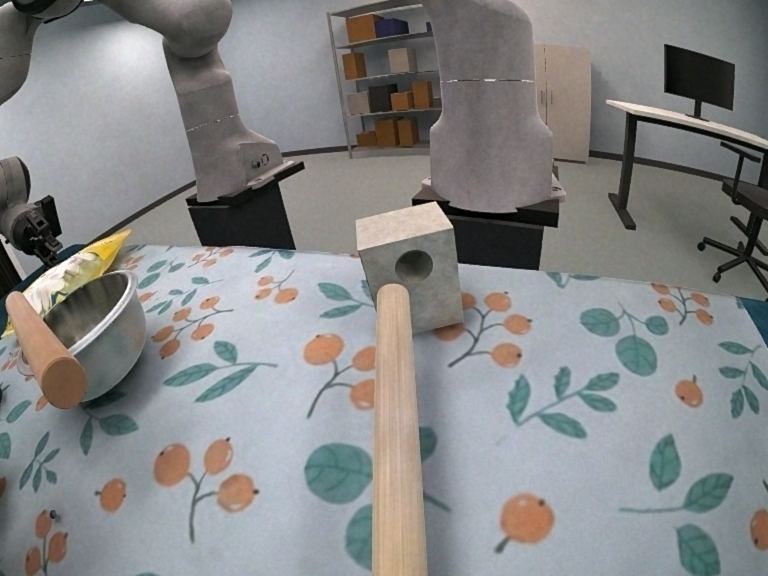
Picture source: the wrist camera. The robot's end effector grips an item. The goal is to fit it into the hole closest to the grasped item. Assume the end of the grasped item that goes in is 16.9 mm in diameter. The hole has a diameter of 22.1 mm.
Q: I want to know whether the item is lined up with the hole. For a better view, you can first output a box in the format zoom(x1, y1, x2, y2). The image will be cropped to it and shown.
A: zoom(290, 220, 460, 390)
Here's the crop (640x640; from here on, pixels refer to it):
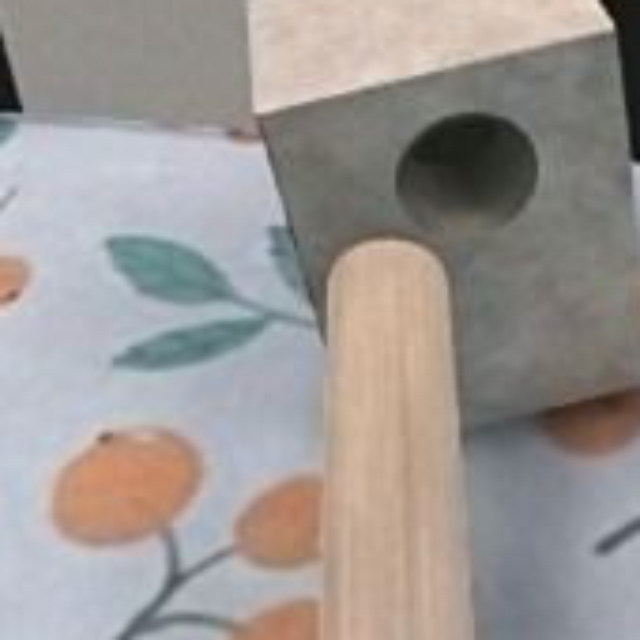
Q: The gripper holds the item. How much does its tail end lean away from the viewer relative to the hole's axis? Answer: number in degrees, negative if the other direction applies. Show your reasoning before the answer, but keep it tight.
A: If it were straight, the item would be seen about 36° from end-on
It's seen about 40° from end-on
Its tail end leans 40 - 36 = 4° away from the viewer, so its leading end points toward the viewer
Answer: 4
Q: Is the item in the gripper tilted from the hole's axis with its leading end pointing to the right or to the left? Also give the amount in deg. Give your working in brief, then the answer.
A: Leading end at (387, 283)
50 mm back along its center line: (395, 562)
If it were straight, that would be at (441, 537)
The difference has a component of 51.9 px to the left
At about 8.84 px/mm, that's 51.9 / 8.84 = 5.9 mm
Its tail end leans asin(5.9 / 50) = 7° that way, so its leading end points to the right
Answer: 7 degrees right
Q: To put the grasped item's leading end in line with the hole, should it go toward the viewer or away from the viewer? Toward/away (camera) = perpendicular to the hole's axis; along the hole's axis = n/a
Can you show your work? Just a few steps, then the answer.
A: Leading end at (387, 283), hole at (467, 177)
Gap along the axis ≈ 16.4 mm
Pushed straight in, it lands at (374, 222)
Its miss has a component of 18.4 px away from the viewer
Scale that way ≈ 5.55 px/mm
Offset = 18.4 / 5.55 = 3.3 mm
Answer: toward
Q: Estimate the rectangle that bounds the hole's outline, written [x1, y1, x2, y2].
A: [395, 112, 538, 237]
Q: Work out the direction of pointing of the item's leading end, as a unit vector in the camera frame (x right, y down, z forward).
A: [0.00, -0.62, 0.79]
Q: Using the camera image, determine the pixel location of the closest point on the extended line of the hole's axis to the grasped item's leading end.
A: (487, 235)
